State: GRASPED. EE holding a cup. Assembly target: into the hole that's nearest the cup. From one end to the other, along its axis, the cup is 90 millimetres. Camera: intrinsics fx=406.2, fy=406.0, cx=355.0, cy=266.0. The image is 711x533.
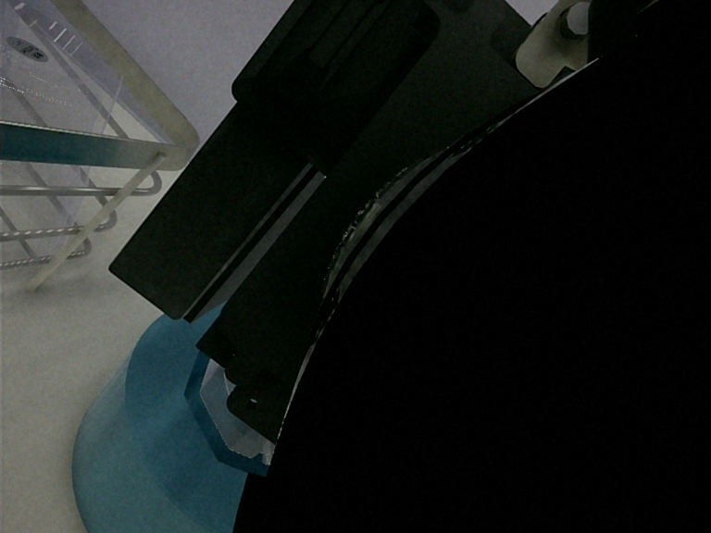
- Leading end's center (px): [267, 398]
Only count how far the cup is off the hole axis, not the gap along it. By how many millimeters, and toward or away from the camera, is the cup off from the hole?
4.1 mm toward the camera.
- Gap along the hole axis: 6.1 mm
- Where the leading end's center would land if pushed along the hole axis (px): [259, 405]
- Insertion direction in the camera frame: [-0.65, 0.66, 0.38]
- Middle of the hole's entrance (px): [263, 399]
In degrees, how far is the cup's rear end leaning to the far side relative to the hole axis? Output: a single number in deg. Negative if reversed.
-1
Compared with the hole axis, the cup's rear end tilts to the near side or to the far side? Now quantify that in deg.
Near side, 1°
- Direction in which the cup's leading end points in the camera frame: [-0.64, 0.66, 0.39]
